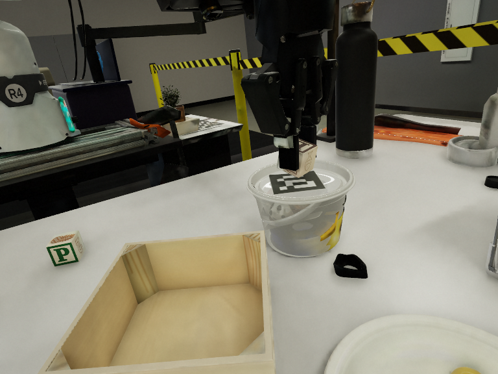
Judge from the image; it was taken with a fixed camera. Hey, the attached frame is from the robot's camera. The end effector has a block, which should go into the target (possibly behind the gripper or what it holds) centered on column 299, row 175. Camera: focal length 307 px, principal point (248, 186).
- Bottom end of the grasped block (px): (294, 168)
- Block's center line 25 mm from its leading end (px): (298, 148)
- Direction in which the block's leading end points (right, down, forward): [-0.08, 0.84, 0.53]
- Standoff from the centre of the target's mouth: 9.1 mm
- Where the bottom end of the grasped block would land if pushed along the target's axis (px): (295, 176)
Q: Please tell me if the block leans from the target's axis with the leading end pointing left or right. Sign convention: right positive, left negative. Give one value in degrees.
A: -12
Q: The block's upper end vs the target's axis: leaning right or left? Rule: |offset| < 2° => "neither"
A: Right
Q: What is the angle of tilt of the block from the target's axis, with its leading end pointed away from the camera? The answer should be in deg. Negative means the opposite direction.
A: 8
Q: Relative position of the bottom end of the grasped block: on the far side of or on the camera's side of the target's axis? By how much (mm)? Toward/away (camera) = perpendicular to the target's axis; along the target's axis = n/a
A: Unclear from this view: somewhere between 9.0 mm to the camera's side and 4.0 mm to the far side. A closer look or another angle would help.
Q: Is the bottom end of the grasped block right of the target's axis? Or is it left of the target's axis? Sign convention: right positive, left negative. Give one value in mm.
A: -4.3
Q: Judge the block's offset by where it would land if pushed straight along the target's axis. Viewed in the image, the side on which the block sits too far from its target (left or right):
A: Left
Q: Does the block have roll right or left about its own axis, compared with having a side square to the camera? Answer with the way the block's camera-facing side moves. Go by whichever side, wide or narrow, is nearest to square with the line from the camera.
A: Left
